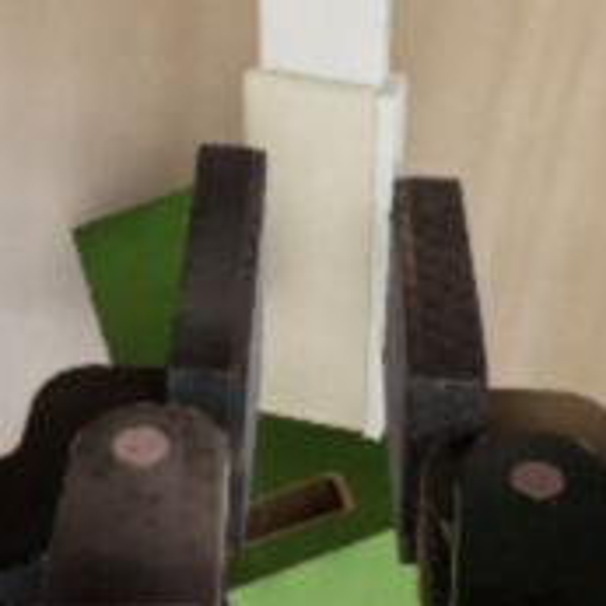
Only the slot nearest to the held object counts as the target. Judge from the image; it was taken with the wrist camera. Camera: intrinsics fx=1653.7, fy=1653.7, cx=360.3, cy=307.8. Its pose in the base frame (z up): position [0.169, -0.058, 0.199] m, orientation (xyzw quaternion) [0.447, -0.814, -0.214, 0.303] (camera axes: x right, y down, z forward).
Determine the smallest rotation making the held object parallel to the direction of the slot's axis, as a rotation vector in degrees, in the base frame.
[0, -2, 13]

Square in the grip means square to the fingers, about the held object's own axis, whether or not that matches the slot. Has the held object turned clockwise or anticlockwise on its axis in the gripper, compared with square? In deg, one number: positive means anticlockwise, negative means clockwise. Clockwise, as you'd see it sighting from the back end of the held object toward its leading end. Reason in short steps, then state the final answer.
Across its leading end, its midline runs from (252, 399) to (385, 426)
Square in the fingers, that would run from (249, 411) to (387, 414)
So it's rolled about 15° clockwise
Answer: -15

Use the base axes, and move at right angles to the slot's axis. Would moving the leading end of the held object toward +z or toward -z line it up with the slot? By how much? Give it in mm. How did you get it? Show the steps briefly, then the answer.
Move to the right ≈ -8.5 mm, along [-0.25, -0.97, 0.04]
Move away from the viewer ≈ 4.0 mm, along [-0.01, -0.04, -1.00]
z: -8.5 × 0.04 + 4.0 × -1.0 = -4.3 mm
Answer: 4.3 mm -z

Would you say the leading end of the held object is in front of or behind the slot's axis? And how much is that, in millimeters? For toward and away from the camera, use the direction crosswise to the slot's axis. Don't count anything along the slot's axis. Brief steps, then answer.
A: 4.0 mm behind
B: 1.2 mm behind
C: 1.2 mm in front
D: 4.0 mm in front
Leading end at (318, 413), slot at (275, 514)
Gap along the axis ≈ 18.4 mm
Pushed straight in, it lands at (350, 515)
Its miss has a component of 25.5 px toward the viewer
Scale that way ≈ 6.37 px/mm
Offset = 25.5 / 6.37 = 4.0 mm
Answer: D

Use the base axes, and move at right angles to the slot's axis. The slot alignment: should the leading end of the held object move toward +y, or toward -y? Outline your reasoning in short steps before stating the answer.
Move to the right ≈ -8.5 mm, along [-0.25, -0.97, 0.04]
Move away from the viewer ≈ 4.0 mm, along [-0.01, -0.04, -1.00]
y: -8.5 × -0.97 + 4.0 × -0.04 = 8.1 mm
Answer: +y

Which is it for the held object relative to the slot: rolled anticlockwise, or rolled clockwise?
Clockwise

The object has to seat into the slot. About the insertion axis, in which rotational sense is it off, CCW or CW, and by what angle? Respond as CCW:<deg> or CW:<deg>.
CW:32

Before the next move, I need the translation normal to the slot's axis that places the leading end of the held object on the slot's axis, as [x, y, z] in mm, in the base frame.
[2.1, 8.0, -4.3]

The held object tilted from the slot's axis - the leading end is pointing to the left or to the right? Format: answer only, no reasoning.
Left

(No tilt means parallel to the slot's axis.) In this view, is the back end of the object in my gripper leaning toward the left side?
No
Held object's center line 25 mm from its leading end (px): (320, 231)
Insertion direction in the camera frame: [0.19, 0.71, 0.68]
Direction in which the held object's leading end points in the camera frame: [-0.02, 0.78, 0.62]
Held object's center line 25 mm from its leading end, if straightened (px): (267, 249)
